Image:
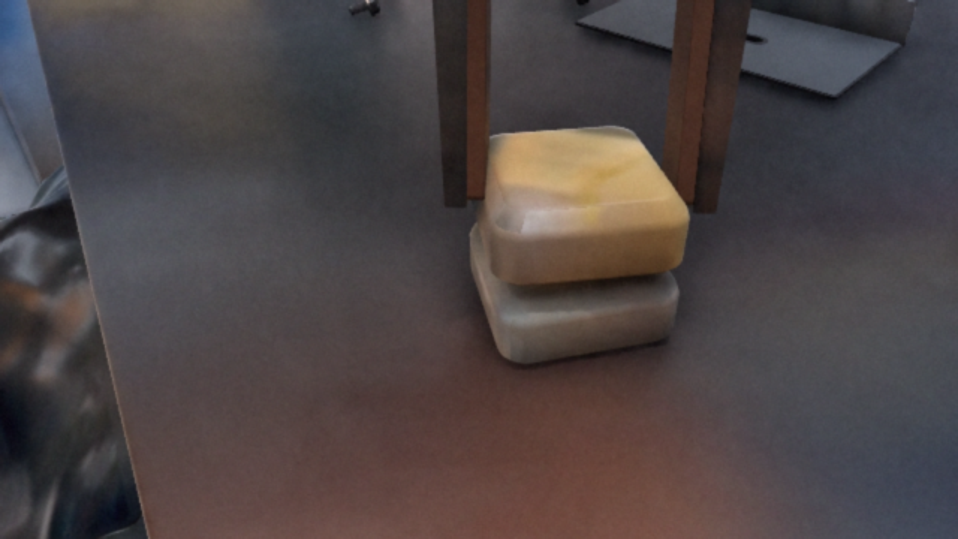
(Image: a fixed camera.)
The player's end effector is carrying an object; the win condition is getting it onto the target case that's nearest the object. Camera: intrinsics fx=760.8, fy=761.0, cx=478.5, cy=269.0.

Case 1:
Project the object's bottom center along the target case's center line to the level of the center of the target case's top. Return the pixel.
(568, 243)
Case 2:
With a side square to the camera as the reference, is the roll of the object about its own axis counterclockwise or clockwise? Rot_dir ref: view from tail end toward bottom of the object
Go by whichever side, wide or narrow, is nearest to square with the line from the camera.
Counterclockwise
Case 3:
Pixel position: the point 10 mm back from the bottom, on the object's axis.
(573, 180)
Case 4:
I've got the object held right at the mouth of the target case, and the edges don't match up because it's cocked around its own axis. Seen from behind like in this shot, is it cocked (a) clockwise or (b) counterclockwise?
a
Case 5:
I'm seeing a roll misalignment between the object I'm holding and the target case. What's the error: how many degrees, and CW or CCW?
3.6° CW
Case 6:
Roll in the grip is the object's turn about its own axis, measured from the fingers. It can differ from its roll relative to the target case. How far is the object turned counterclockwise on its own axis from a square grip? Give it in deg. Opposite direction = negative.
11.9
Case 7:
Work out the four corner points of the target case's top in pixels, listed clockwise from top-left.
(475, 209), (617, 189), (677, 279), (511, 305)
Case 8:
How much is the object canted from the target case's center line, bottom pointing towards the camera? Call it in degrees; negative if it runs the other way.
2.6
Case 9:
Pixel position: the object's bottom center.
(569, 228)
